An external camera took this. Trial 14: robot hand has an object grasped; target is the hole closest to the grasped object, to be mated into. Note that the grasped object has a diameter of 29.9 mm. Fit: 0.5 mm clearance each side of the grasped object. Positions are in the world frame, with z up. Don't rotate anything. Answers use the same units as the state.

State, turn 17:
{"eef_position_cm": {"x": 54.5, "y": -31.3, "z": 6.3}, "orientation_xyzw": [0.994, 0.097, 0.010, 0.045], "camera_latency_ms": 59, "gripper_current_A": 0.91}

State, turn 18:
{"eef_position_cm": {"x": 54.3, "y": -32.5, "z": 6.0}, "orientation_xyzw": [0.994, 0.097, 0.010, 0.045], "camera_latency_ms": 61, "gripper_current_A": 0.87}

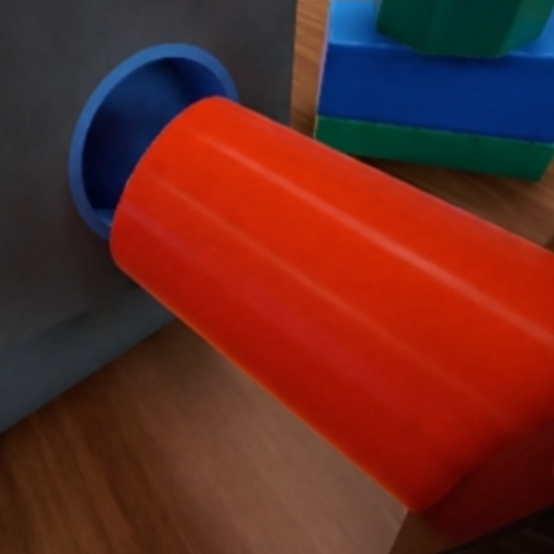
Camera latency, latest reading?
61 ms
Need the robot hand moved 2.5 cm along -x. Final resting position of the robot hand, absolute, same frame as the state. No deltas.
{"x": 51.8, "y": -32.5, "z": 6.0}
